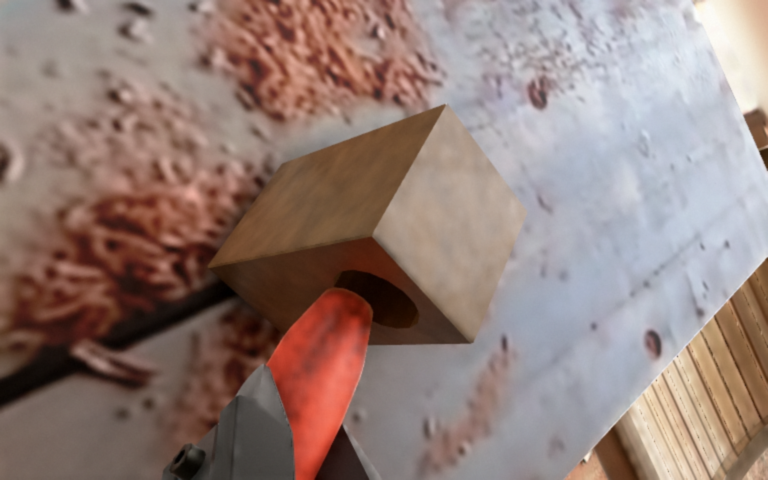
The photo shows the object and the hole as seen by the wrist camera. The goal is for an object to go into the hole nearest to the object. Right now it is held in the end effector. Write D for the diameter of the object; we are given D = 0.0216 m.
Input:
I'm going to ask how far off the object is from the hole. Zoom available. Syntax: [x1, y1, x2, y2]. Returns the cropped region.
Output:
[290, 240, 520, 470]
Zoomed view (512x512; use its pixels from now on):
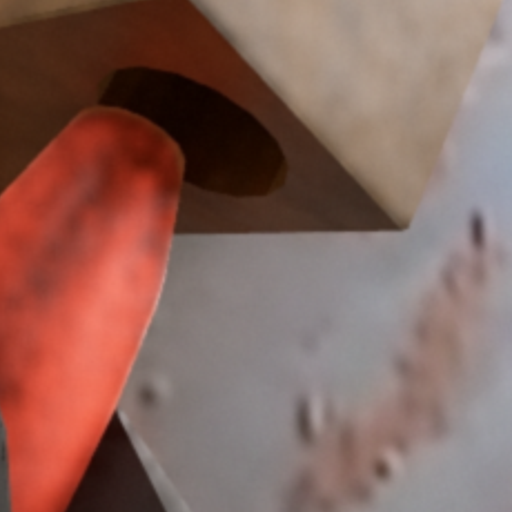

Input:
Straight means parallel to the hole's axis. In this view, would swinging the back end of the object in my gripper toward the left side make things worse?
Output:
No

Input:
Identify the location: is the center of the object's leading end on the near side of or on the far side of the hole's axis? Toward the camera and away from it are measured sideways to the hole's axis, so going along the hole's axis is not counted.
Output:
far side

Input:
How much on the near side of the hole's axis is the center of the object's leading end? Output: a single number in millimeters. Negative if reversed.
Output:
-2

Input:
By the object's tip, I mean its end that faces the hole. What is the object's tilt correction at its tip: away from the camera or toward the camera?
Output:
The tip needs 4° toward the camera.
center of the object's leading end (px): (129, 144)
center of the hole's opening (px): (190, 134)
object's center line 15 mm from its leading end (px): (74, 252)
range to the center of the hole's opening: 16.9 cm
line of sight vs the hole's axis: 63 deg
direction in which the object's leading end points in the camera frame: [0.36, -0.72, 0.59]
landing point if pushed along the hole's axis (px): (144, 117)
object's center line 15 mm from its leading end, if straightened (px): (68, 253)
